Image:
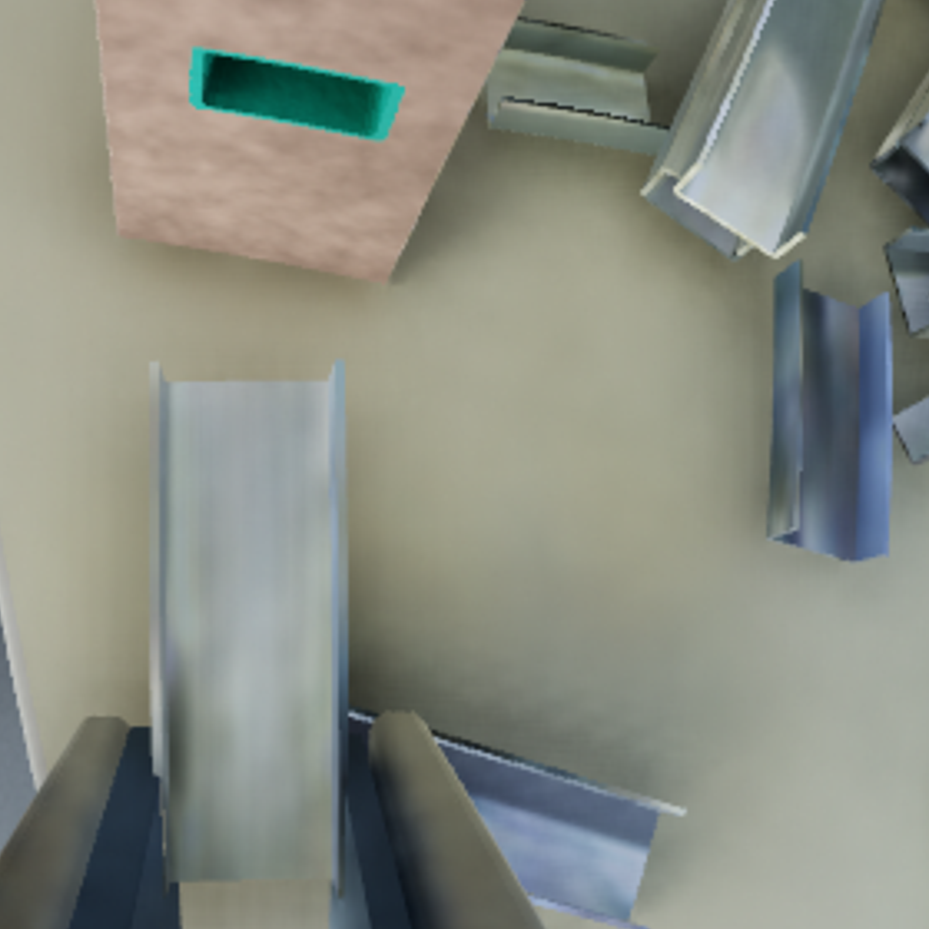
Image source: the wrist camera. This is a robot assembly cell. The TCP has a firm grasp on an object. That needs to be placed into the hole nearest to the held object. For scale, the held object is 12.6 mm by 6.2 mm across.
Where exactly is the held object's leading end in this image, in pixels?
(247, 371)
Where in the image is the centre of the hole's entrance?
(293, 95)
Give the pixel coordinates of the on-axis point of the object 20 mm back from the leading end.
(249, 665)
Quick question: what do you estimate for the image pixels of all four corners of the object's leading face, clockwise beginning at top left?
(149, 361), (344, 359), (336, 383), (157, 384)
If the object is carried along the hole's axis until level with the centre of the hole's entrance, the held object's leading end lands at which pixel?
(302, 94)
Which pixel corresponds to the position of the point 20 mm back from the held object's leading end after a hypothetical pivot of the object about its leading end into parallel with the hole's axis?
(194, 659)
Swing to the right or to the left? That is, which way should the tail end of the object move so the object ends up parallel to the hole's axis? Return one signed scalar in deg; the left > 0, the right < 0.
10
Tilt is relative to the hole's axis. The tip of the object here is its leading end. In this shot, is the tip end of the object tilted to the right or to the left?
It's tilted to the left.
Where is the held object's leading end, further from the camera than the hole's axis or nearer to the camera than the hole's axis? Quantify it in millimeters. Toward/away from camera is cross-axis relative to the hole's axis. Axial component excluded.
0.3 mm nearer
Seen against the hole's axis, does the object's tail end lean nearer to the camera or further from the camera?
Further
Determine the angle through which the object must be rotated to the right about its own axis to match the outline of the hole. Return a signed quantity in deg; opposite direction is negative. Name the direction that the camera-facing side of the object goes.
3
